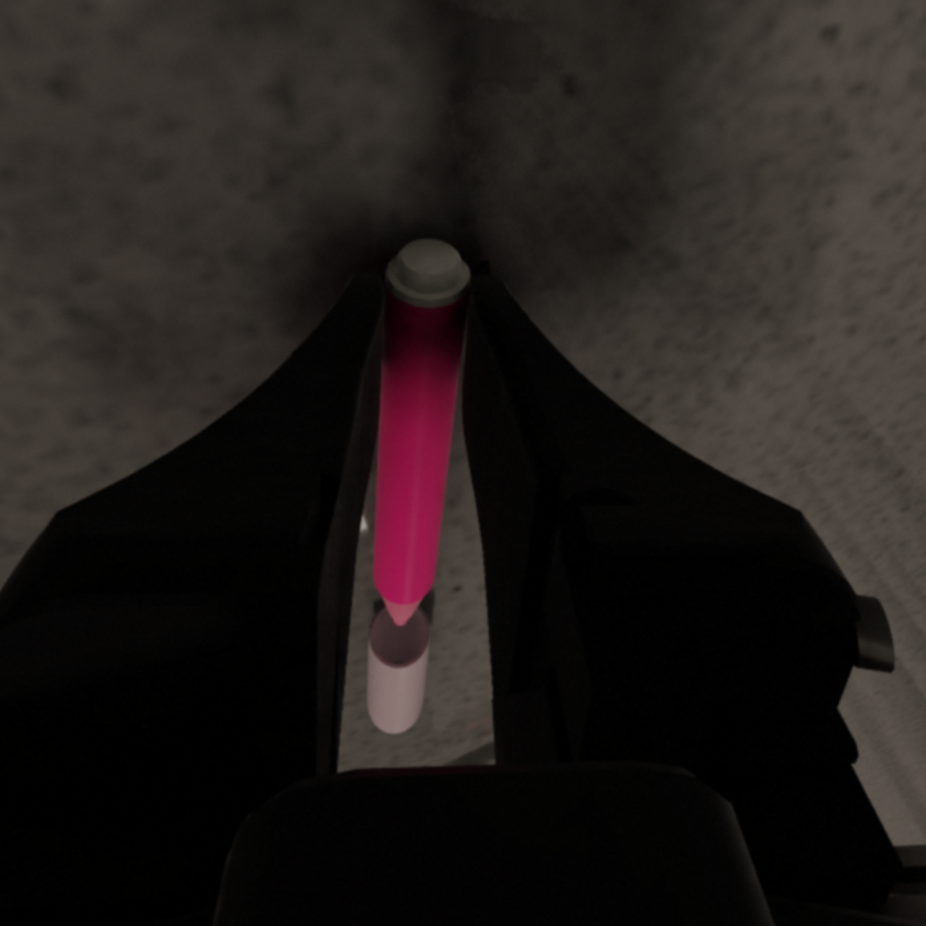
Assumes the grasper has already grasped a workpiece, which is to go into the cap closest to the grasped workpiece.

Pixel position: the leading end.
(400, 620)
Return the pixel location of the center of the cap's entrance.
(399, 631)
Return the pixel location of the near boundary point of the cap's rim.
(397, 664)
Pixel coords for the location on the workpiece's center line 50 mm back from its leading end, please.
(409, 500)
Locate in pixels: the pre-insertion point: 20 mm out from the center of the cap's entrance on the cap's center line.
(402, 588)
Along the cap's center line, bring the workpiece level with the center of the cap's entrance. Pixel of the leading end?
(400, 623)
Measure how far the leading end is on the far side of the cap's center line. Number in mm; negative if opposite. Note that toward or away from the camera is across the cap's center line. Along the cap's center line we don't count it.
+2.0
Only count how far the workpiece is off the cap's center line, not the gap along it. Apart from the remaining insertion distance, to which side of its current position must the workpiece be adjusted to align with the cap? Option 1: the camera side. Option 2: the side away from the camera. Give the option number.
1
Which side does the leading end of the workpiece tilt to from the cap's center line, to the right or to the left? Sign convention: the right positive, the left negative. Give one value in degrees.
0
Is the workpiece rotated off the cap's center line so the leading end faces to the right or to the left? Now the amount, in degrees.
0°
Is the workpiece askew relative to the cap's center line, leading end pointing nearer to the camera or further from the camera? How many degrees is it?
0°
